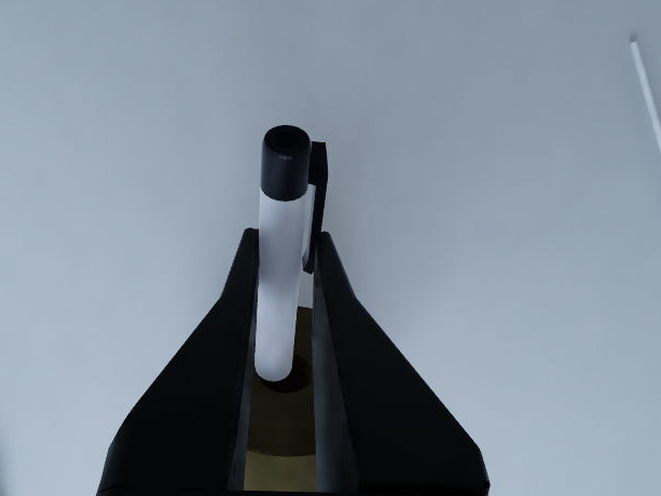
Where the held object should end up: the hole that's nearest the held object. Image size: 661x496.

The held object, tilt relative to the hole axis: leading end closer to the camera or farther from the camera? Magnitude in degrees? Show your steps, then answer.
If it were straight, the held object would be seen about 44° from end-on
It's seen about 35° from end-on
Its back end leans 44 - 35 = 9° closer to the camera, so its leading end points farther from the camera
=> farther, 9°
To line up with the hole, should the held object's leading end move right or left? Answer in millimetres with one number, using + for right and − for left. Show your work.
Leading end at [273, 366], hole at [285, 372]
Gap along the axis ≈ 3.1 mm
Pushed straight in, it lands at [272, 374]
Its miss has a component of 12.3 px left
Scale that way ≈ 3.69 px/mm
Offset = 12.3 / 3.69 = 3.3 mm
=> +3.3
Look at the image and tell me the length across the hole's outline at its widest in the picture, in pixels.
55 px
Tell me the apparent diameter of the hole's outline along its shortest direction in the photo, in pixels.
40 px
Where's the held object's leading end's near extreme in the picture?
[272, 381]
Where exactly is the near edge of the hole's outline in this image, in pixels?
[284, 393]
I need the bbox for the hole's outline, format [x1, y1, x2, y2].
[257, 353, 312, 393]
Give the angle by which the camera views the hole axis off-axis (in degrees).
44°
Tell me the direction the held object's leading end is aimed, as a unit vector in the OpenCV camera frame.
[-0.03, 0.67, 0.74]
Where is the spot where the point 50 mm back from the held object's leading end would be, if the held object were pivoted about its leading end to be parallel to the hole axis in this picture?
[280, 216]
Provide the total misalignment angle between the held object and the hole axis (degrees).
9°
